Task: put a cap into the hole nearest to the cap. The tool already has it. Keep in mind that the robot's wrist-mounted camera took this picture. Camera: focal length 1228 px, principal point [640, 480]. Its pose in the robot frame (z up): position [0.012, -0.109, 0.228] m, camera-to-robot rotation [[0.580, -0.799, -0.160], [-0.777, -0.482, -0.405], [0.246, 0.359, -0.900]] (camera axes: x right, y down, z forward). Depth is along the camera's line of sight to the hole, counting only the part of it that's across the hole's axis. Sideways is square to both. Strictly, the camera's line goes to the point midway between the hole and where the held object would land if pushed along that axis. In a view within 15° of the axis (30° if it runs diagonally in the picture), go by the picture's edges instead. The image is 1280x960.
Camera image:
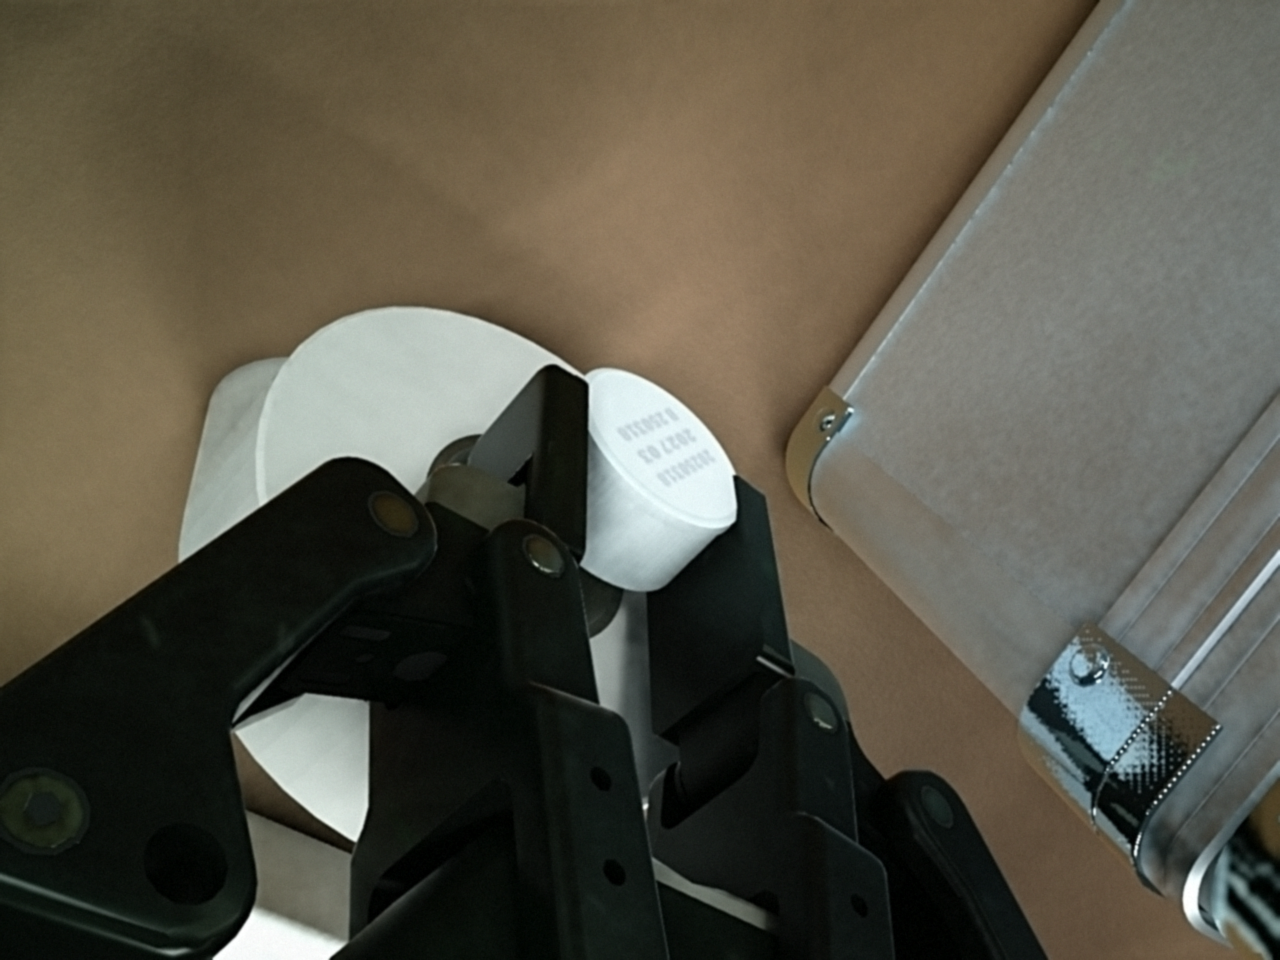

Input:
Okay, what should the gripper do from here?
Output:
Swing the cap's back end 5 degrees toward the bottom of the picture and 6 degrees toward the viewer, pivoting on its leading end. Move the cap 0.42 cm toward the top of the picture and 0.55 cm toward the viewer. Then push it straight in.
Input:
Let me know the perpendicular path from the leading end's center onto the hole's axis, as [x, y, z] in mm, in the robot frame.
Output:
[-1.3, 6.3, 2.5]
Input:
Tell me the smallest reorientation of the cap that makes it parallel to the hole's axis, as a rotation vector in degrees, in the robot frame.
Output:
[1, -8, -1]
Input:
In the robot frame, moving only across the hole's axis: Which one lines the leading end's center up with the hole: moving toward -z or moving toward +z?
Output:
+z
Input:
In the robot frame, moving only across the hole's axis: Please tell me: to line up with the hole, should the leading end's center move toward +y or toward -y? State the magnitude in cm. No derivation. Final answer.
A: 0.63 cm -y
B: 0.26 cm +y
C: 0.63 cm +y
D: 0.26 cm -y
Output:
C
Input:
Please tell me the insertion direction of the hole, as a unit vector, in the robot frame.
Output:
[-0.88, 0.00, -0.48]
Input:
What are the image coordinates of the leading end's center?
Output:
[600, 510]
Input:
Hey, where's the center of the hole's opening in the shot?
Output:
[529, 534]
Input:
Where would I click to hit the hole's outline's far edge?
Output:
[579, 492]
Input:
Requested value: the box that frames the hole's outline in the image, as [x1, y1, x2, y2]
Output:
[435, 444, 614, 631]
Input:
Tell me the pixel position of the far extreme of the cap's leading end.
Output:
[635, 479]
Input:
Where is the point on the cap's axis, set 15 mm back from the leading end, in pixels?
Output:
[662, 446]
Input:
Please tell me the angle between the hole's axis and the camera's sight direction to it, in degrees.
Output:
50 degrees
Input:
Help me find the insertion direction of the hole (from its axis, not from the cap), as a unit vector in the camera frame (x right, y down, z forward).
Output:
[-0.63, 0.53, 0.57]
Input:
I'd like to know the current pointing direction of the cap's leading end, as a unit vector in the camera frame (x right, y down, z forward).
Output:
[-0.61, 0.63, 0.48]
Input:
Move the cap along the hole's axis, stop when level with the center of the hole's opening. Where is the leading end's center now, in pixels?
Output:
[564, 540]
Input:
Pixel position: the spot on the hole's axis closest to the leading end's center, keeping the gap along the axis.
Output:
[564, 503]
